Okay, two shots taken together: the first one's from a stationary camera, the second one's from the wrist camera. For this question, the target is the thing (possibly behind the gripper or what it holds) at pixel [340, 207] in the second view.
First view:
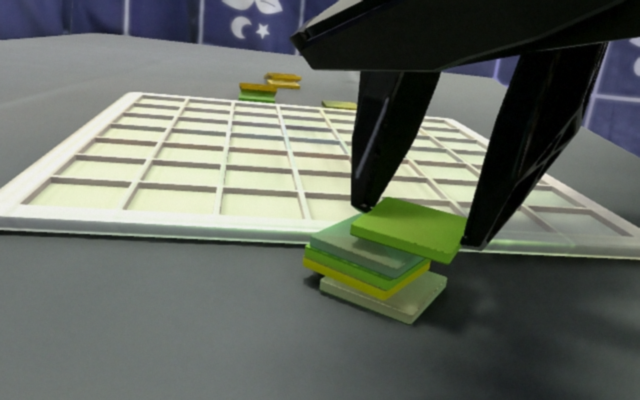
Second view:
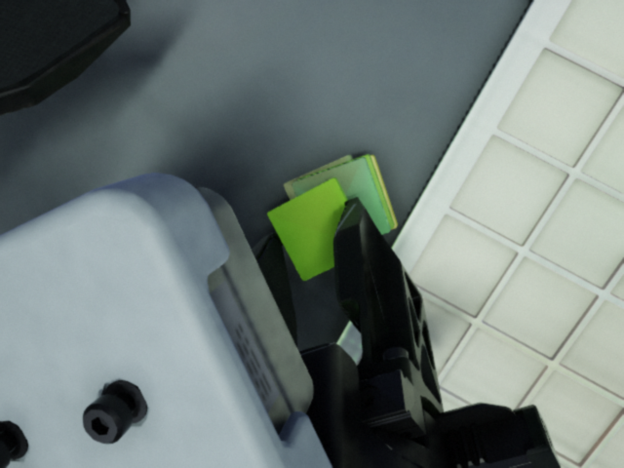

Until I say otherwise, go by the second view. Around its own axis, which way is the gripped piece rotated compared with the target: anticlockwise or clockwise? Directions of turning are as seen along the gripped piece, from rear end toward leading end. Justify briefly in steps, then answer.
Across its leading end, its midline runs from (301, 194) to (338, 263)
Matched to the target, that would run from (306, 192) to (333, 265)
So it's rolled about 8° anticlockwise
So: Anticlockwise

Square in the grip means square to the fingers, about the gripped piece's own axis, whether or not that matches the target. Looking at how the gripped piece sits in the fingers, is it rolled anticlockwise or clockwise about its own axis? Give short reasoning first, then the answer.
Across its leading end, its midline runs from (301, 194) to (338, 263)
Square in the fingers, that would run from (305, 192) to (335, 264)
So it's rolled about 6° anticlockwise
So: Anticlockwise

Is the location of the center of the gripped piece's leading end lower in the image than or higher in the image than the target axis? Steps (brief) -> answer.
Leading end at (320, 229), target at (340, 207)
Gap along the axis ≈ 2.9 mm
Pushed straight on, it lands at (321, 227)
Its miss has a component of 20.4 px toward the bottom of the picture
Scale that way ≈ 2.87 px/mm
Offset = 20.4 / 2.87 = 7.1 mm
So: Lower

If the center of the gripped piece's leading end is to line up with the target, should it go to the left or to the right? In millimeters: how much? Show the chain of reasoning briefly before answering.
Leading end at (320, 229), target at (340, 207)
Gap along the axis ≈ 2.9 mm
Pushed straight on, it lands at (321, 227)
Its miss has a component of 18.4 px to the left
Scale that way ≈ 2.89 px/mm
Offset = 18.4 / 2.89 = 6.4 mm
So: 6.4 mm right
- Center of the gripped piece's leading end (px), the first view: (413, 232)
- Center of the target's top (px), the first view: (377, 237)
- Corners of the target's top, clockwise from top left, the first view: (308, 235), (360, 212), (442, 239), (397, 269)
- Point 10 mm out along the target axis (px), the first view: (382, 203)
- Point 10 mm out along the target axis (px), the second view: (335, 213)
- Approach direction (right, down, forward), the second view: [0.20, -0.23, 0.95]
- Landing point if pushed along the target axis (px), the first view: (411, 242)
